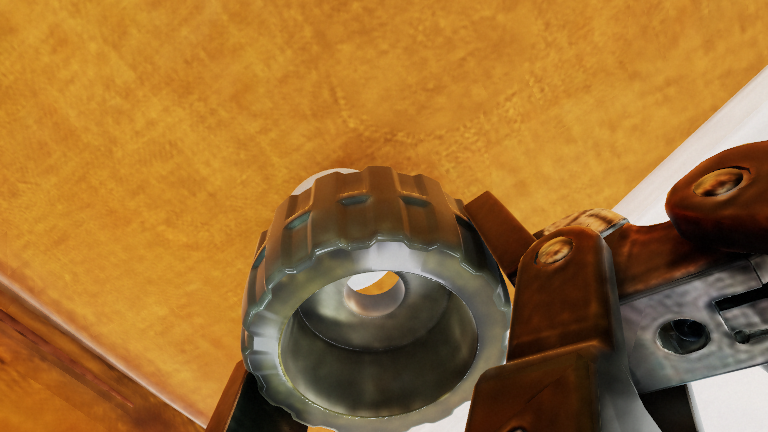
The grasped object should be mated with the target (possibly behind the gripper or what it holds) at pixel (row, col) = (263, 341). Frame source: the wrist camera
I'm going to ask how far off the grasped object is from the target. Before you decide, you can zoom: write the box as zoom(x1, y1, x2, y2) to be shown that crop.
zoom(230, 30, 600, 400)
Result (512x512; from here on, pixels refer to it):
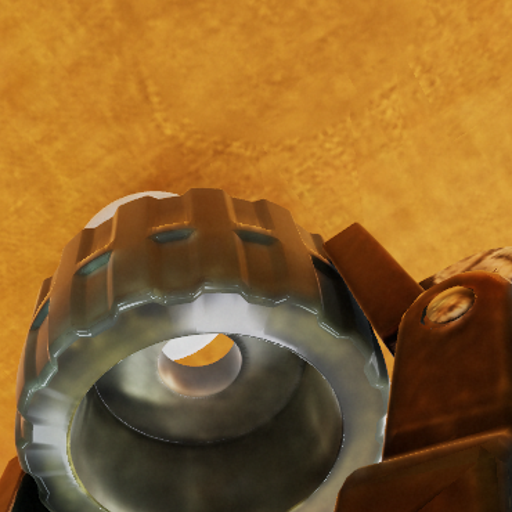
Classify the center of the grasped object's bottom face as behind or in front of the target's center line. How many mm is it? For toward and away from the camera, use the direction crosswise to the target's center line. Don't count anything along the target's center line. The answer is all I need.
2 mm behind
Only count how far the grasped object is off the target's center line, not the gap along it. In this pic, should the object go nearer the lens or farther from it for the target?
Nearer
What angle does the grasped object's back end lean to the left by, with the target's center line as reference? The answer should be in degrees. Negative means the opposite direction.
-0.9
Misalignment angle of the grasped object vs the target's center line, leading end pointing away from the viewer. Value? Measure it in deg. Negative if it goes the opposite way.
-1.4
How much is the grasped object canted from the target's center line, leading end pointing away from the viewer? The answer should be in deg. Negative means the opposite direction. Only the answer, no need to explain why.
-1.4
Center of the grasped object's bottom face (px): (196, 332)
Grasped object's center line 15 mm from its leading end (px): (201, 383)
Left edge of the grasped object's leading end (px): (35, 339)
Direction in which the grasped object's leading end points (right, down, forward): [-0.08, -0.48, 0.87]
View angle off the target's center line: 33.3°
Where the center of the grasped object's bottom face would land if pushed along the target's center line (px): (196, 329)
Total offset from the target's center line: 8 mm
